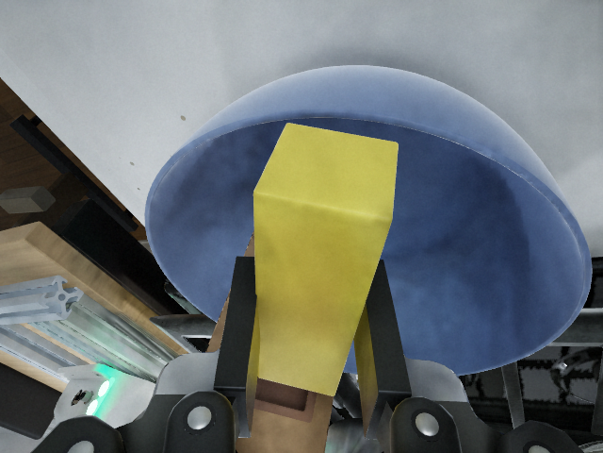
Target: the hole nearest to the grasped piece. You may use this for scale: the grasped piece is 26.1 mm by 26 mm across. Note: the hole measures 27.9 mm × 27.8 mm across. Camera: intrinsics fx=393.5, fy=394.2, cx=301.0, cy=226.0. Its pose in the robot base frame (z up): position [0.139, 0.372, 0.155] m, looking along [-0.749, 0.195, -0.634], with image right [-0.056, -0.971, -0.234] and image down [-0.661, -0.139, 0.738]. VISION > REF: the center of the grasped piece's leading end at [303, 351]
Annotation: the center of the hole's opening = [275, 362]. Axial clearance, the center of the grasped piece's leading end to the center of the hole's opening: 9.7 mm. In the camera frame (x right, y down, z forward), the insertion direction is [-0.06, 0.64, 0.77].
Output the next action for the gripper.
Tilt the grasped piece's tail end 4.7 deg toward the viewer, pivoting on its leading end. Move the grasped piece 9.7 mm to the left and 1.1 mm toward the viewer. Then push it straight in.
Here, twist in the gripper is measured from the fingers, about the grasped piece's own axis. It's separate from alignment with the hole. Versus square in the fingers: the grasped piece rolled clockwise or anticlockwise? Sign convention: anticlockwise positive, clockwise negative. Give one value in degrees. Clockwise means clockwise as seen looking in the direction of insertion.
-12.0
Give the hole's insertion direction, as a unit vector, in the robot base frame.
[-0.99, 0.12, 0.00]
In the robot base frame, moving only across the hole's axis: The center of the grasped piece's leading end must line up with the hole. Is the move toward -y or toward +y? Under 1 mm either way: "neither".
+y
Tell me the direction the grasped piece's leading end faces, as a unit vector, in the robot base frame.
[-0.99, 0.11, 0.08]
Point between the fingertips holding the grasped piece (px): [308, 285]
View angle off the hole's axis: 20.7 deg
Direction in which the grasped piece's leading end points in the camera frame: [-0.07, 0.70, 0.71]
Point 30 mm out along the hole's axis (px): [276, 326]
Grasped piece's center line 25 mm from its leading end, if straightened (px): [309, 318]
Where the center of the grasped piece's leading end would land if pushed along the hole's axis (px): [302, 362]
